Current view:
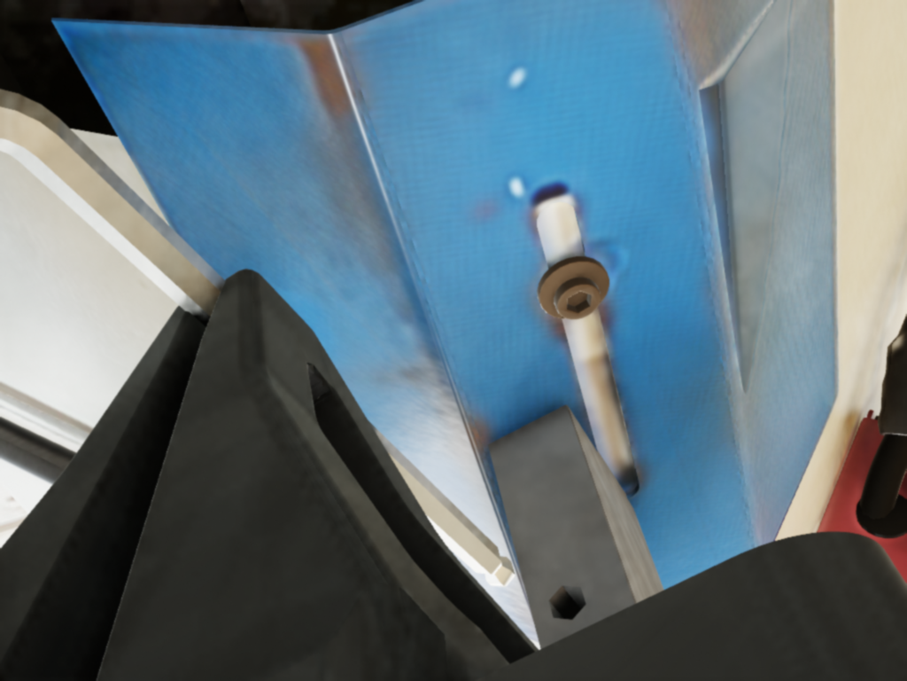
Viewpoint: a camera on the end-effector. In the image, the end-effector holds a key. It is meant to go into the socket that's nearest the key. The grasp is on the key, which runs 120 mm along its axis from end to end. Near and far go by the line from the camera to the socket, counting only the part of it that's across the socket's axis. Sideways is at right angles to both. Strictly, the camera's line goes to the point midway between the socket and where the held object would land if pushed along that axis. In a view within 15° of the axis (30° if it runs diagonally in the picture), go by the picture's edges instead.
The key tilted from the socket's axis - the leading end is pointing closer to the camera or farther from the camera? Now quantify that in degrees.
farther, 4°
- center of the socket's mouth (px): (567, 602)
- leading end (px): (504, 576)
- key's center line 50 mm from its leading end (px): (360, 442)
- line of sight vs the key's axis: 33°
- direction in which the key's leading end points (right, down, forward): [0.44, 0.54, 0.72]
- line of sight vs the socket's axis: 33°
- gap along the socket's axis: 14.4 mm
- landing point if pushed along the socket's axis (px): (536, 611)
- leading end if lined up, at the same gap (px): (536, 566)
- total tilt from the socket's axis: 5°
